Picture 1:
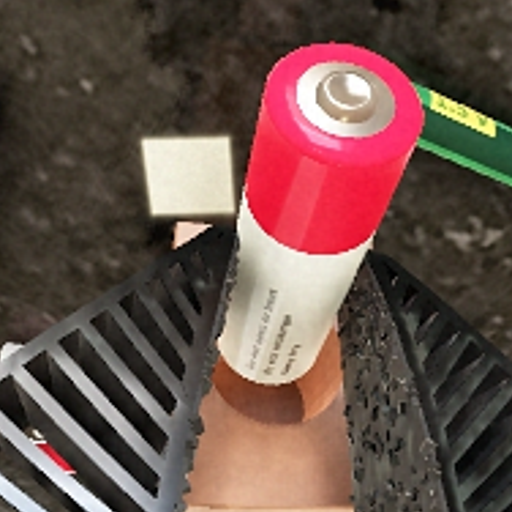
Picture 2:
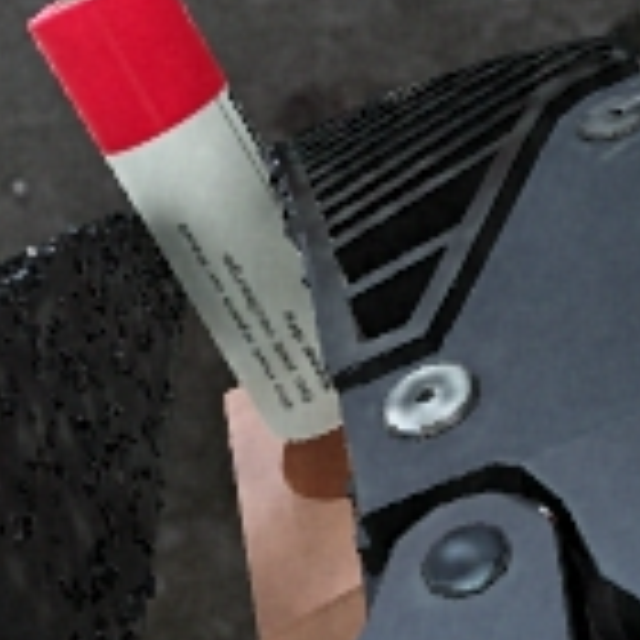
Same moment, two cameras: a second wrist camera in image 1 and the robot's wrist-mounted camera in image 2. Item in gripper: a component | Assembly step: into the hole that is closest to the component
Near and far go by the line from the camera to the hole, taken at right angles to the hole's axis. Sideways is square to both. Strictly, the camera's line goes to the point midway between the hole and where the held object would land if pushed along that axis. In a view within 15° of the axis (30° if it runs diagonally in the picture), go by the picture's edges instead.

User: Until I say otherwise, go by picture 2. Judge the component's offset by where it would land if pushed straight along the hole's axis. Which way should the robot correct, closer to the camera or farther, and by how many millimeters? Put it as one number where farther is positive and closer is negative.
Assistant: -1.7 mm

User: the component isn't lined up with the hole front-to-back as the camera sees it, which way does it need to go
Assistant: forward, toward the camera

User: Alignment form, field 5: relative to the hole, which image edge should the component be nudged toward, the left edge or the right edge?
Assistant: Right edge

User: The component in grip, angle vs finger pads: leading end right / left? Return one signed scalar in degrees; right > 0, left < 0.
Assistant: 4.4

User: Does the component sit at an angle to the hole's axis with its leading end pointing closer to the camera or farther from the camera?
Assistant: Closer

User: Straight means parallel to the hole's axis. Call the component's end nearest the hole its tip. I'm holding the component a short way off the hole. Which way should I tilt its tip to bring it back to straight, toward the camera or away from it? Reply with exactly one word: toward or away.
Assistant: away
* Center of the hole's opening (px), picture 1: (276, 358)
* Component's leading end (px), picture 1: (268, 337)
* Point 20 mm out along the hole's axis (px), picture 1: (304, 309)
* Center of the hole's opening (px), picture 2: (365, 429)
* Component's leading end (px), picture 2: (329, 397)
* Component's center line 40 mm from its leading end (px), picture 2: (137, 68)
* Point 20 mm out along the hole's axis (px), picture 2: (277, 276)
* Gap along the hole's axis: 0.43 cm
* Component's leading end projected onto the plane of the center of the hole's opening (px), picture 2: (347, 429)
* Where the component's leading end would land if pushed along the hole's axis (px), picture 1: (264, 347)

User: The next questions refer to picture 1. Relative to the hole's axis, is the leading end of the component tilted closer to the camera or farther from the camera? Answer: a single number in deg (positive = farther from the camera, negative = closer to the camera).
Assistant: -4.8

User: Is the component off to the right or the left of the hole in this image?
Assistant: The left

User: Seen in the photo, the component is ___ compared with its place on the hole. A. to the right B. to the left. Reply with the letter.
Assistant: B
